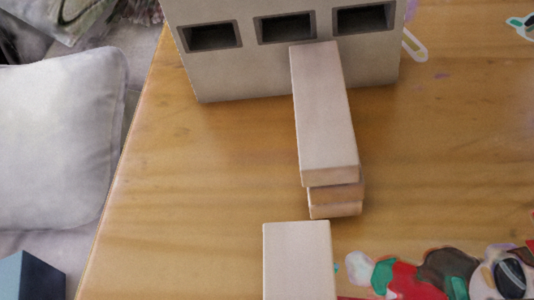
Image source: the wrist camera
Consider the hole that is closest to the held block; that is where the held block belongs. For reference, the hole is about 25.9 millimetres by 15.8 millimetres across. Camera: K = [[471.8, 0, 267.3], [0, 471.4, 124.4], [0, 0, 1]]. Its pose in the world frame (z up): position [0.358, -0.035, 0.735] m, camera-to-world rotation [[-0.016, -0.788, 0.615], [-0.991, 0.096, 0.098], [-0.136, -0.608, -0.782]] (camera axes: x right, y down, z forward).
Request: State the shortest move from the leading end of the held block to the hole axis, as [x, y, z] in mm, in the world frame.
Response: [0.0, -0.6, 6.4]

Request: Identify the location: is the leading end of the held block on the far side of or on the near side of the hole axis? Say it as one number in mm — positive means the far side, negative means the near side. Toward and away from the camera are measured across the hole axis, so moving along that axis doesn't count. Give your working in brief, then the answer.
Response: Leading end at (296,228), hole at (285,28)
Gap along the axis ≈ 106.8 mm
Pushed straight in, it lands at (285,37)
Its miss has a component of 9.6 px to the far side
Scale that way ≈ 1.5 px/mm
Offset = 9.6 / 1.5 = 6.4 mm
So: 6.4

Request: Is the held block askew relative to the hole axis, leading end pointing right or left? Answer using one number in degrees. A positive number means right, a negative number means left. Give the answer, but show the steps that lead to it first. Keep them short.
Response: Leading end at (296,228)
20 mm back along its center line: (299,281)
If it were straight, that would be at (300,280)
The difference has a component of 0.4 px left
At about 2.84 px/mm, that's 0.4 / 2.84 = 0.1 mm
Its tail end leans asin(0.1 / 20) = 0° that way
So: 0

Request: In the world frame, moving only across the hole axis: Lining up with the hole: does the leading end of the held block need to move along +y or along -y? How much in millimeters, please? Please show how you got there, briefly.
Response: Move right ≈ 0.2 mm, along [0.00, -1.00, -0.06]
Move to the far side ≈ -6.4 mm, along [0.00, 0.06, -1.00]
y: 0.2 × -1.0 + -6.4 × 0.06 = -0.6 mm
So: 0.6 mm -y

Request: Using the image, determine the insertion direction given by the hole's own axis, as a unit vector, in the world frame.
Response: [1.00, 0.00, 0.00]

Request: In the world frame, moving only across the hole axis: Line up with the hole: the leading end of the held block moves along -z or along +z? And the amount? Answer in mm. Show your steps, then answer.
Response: Move right ≈ 0.2 mm, along [0.00, -1.00, -0.06]
Move to the far side ≈ -6.4 mm, along [0.00, 0.06, -1.00]
z: 0.2 × -0.06 + -6.4 × -1.0 = 6.4 mm
So: 6.4 mm +z

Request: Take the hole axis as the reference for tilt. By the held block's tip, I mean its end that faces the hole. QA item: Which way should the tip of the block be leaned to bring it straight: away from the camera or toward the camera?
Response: The tip should be leaned 3° away from the camera.

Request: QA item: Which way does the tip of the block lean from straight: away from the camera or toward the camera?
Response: The tip leans 3° toward the camera.
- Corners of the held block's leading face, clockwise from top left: (262,222), (329,218), (329,234), (266,237)
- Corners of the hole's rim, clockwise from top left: (257,19), (310,12), (312,37), (262,42)
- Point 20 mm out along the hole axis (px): (287,55)
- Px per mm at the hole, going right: 2.0
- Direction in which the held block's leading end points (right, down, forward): [-0.01, -0.82, 0.58]
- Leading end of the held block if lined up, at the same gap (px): (297,220)
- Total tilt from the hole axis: 3 degrees
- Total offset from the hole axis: 6.4 mm
